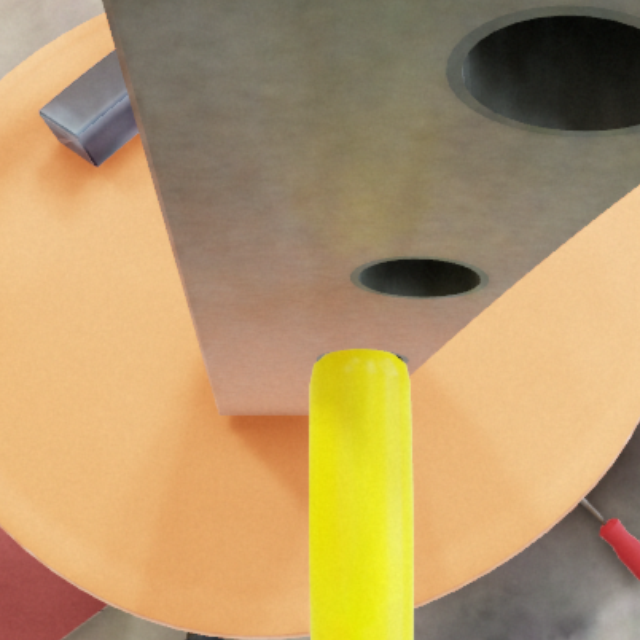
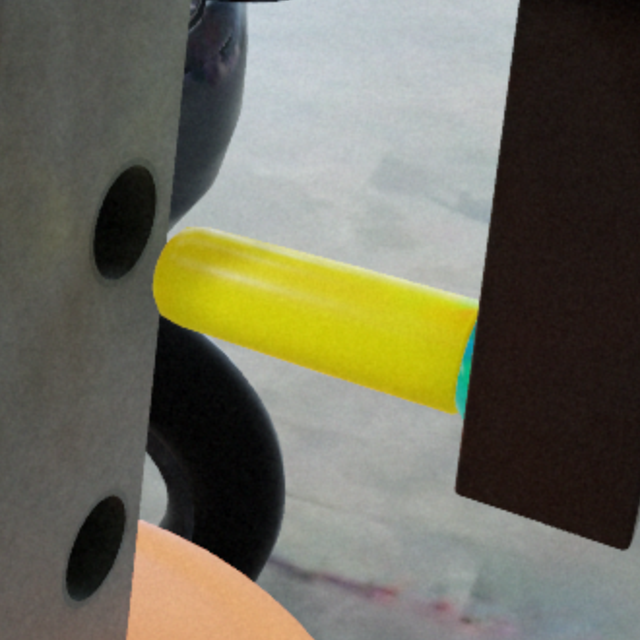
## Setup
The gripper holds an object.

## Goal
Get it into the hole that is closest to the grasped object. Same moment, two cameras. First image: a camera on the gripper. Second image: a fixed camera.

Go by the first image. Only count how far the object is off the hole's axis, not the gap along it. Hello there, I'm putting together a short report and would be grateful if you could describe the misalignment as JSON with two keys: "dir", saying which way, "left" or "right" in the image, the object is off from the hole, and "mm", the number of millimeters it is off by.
{"dir": "left", "mm": 9}
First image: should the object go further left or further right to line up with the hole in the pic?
further right
